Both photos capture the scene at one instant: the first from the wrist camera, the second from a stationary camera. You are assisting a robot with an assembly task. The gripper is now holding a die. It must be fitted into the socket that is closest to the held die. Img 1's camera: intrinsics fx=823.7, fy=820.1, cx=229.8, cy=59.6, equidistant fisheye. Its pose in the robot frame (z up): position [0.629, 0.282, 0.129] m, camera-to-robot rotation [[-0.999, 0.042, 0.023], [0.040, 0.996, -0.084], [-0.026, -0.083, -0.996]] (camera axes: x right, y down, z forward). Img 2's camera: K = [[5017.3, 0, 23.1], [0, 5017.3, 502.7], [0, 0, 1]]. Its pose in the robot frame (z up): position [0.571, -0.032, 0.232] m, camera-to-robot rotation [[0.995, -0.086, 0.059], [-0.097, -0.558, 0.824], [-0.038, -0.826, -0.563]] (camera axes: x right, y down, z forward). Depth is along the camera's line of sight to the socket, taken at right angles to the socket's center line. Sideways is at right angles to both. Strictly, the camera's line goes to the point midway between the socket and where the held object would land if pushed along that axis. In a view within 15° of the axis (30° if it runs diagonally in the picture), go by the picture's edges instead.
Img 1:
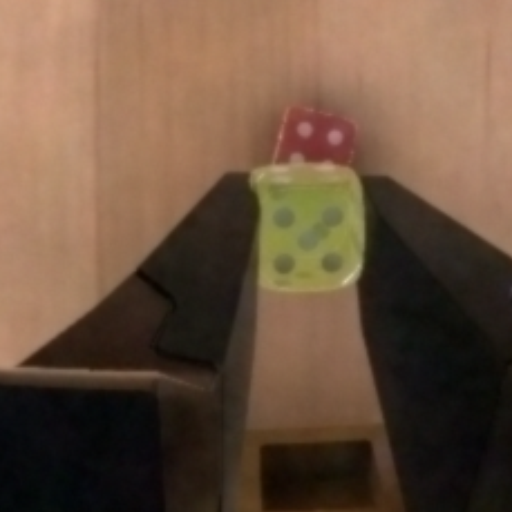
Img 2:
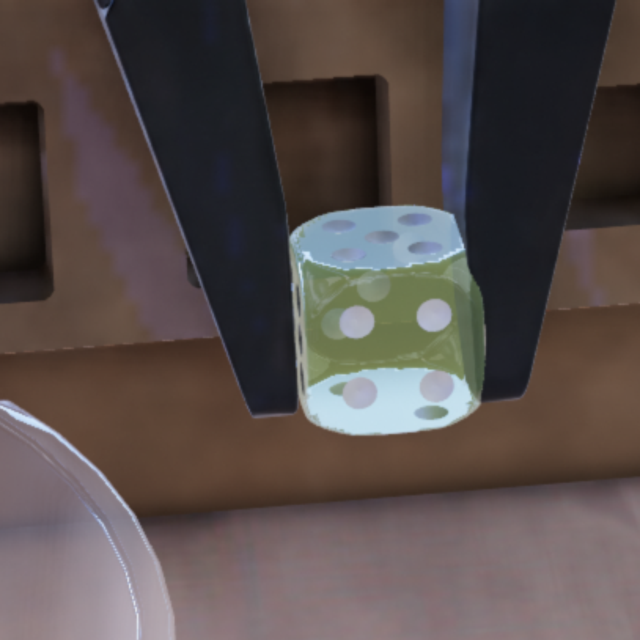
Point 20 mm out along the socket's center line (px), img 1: (320, 363)
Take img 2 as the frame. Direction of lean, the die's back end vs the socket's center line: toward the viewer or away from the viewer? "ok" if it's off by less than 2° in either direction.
Away
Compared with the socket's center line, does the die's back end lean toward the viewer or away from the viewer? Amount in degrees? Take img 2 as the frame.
3° away
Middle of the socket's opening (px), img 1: (319, 474)
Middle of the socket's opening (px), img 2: (287, 182)
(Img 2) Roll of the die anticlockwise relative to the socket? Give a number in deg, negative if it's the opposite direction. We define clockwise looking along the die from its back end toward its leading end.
1
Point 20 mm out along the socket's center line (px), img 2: (318, 256)
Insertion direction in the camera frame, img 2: [-0.08, -0.36, 0.93]
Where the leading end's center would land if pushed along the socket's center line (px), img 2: (315, 153)
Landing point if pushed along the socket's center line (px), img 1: (304, 484)
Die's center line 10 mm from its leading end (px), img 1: (303, 202)
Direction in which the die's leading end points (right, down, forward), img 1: [0.02, 1.00, 0.08]
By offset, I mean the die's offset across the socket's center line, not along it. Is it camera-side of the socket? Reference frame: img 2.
Yes.
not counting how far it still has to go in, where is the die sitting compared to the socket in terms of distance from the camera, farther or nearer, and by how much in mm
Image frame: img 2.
nearer, 1.4 mm
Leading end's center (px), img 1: (303, 274)
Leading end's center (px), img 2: (373, 285)
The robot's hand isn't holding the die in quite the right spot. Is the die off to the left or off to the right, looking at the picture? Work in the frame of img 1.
It's off to the left.
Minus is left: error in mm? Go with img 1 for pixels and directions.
-2.3 mm
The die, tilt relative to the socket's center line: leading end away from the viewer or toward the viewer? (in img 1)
Toward
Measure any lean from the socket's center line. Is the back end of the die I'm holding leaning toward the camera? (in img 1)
No.
